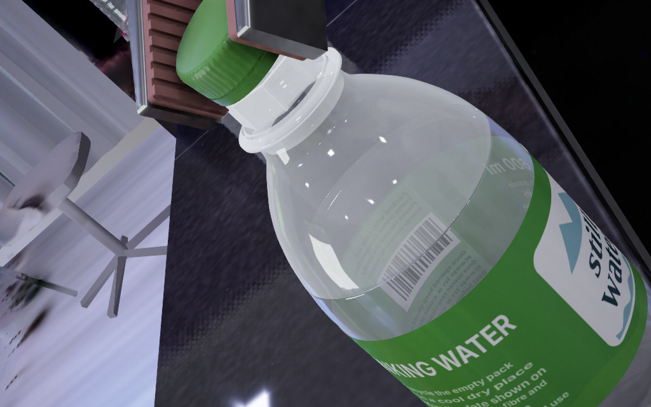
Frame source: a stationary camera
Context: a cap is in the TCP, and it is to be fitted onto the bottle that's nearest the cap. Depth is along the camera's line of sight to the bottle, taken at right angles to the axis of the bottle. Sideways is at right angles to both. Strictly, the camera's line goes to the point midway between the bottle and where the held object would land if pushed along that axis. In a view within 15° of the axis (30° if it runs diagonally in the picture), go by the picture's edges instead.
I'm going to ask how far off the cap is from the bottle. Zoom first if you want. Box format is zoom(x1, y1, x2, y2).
zoom(160, 0, 340, 180)
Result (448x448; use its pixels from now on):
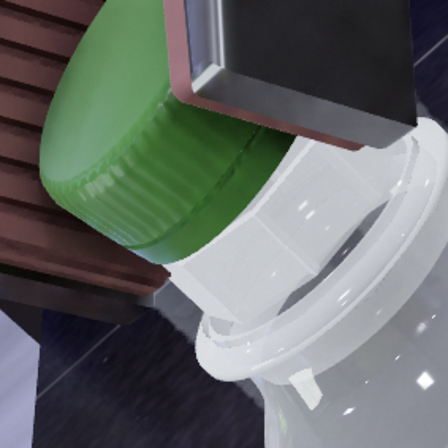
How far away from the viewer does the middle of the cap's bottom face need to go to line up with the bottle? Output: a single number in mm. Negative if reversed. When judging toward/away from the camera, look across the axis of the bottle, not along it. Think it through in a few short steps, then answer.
Leading end at (235, 120), bottle at (241, 169)
Gap along the axis ≈ 5.3 mm
Pushed straight on, it lands at (276, 161)
Its miss has a component of 19.0 px toward the viewer
Scale that way ≈ 3.33 px/mm
Offset = 19.0 / 3.33 = 5.7 mm
Final answer: 5.7
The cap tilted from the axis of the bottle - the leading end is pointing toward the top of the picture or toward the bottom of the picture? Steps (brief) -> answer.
Leading end at (235, 120)
10 mm back along its center line: (143, 60)
If it were straight, that would be at (155, 41)
The difference has a component of 21.6 px toward the bottom of the picture
At about 11.59 px/mm, that's 21.6 / 11.59 = 1.9 mm
Its back end leans asin(1.9 / 10) = 11° that way, so its leading end points toward the top of the picture
Final answer: Up
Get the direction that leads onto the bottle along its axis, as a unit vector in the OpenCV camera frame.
[0.66, 0.62, 0.41]
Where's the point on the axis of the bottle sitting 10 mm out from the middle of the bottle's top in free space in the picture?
(164, 94)
